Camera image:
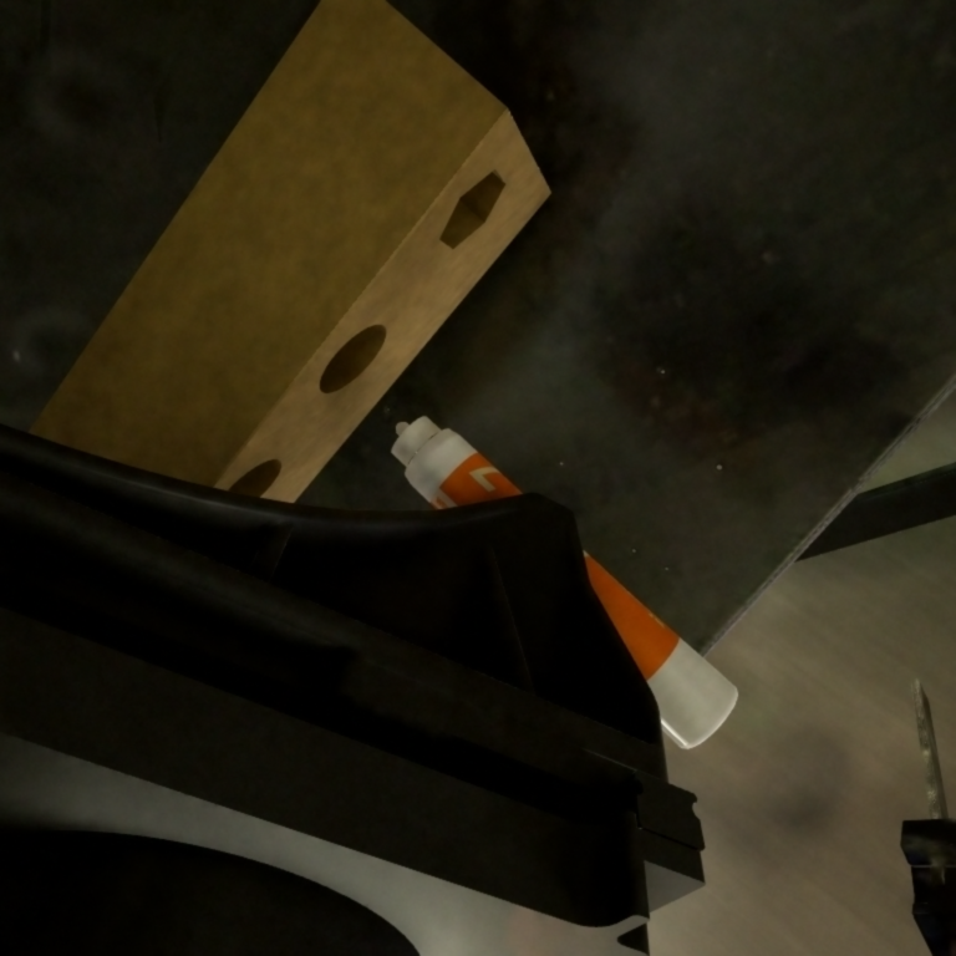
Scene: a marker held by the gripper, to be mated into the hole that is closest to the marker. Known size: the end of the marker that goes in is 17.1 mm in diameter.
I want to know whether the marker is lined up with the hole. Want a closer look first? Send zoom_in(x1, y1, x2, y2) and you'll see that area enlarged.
zoom_in(210, 250, 520, 560)
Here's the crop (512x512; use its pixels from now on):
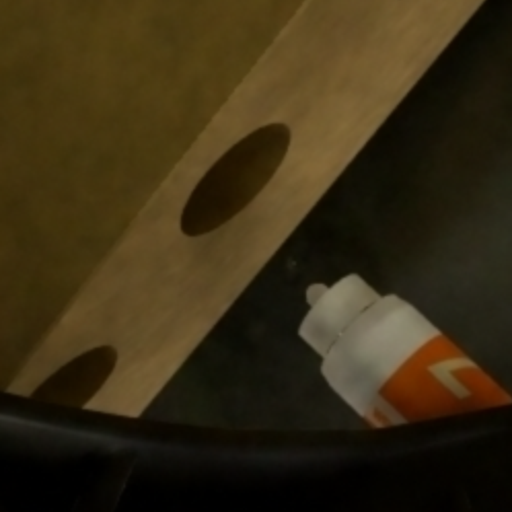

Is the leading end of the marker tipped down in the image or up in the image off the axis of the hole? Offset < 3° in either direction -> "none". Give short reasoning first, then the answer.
Leading end at (309, 287)
20 mm back along its center line: (404, 377)
If it were straight, that would be at (404, 379)
The difference has a component of 1.8 px up in the image
At about 6.74 px/mm, that's 1.8 / 6.74 = 0.3 mm
Its back end leans asin(0.3 / 20) = 1° that way, so its leading end points down in the image
Final answer: none
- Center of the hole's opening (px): (236, 180)
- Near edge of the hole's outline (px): (217, 160)
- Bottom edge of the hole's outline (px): (184, 234)
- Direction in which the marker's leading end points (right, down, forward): [-0.72, -0.68, 0.15]

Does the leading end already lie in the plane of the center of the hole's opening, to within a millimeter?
No
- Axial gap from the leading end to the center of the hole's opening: 19.7 mm
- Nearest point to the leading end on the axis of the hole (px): (327, 268)
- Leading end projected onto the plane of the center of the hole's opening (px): (218, 199)
